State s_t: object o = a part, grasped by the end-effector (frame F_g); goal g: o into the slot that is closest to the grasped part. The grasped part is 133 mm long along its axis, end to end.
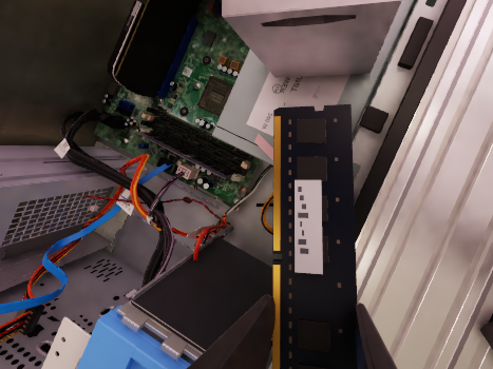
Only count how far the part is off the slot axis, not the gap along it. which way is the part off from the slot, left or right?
right

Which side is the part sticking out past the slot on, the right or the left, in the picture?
right

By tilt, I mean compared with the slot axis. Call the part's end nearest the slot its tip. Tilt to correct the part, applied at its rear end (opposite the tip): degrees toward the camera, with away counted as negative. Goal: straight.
-2.9°

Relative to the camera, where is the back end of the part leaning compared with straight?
Toward the camera

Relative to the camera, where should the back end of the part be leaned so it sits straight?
Away from the camera

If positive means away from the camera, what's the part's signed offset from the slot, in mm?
+14.7 mm

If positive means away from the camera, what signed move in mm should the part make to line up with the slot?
-14.7 mm

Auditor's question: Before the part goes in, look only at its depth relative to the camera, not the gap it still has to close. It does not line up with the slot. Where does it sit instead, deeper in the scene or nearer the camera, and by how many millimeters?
Deeper in the scene, 14.7 mm
